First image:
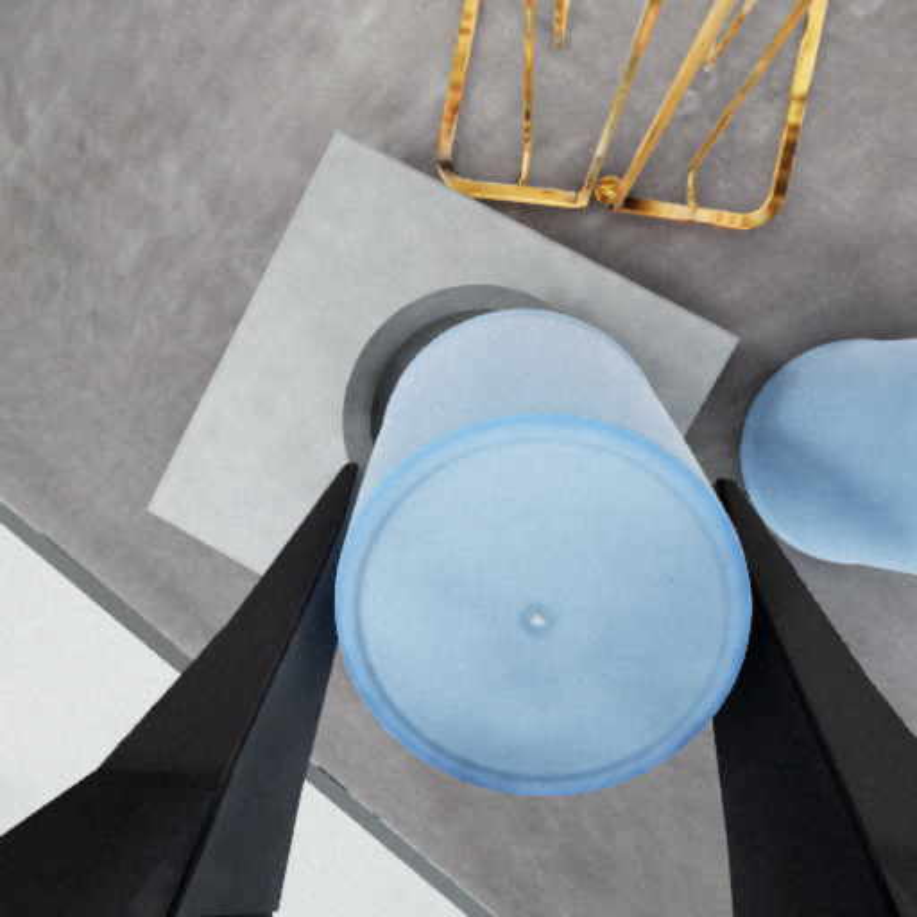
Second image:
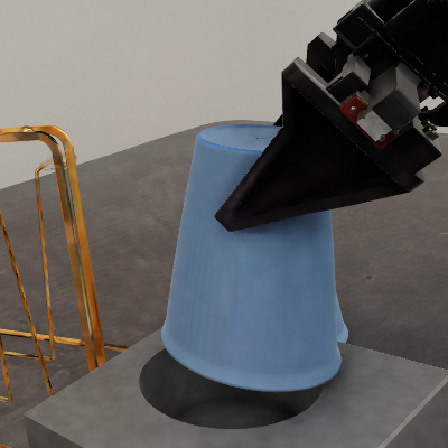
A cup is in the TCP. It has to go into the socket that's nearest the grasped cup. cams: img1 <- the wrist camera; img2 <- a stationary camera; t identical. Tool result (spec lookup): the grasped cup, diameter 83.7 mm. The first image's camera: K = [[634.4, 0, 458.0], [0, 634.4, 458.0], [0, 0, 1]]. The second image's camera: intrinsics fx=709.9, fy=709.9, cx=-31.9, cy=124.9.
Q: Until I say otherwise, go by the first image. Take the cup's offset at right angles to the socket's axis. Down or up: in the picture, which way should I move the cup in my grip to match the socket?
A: up
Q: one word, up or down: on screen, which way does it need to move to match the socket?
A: up
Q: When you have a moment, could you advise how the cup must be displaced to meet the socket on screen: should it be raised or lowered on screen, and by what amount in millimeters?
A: Raised, 9.5 mm
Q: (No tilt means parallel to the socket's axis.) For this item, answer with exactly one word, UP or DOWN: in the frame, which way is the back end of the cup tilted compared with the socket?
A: DOWN
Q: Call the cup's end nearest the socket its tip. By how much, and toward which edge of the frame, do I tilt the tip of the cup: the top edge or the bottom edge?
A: 10° toward the bottom edge
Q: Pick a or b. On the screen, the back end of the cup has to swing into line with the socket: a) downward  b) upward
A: b
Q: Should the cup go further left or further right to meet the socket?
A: left
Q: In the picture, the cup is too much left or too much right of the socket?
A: Too much right
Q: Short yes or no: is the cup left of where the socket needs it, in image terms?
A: No
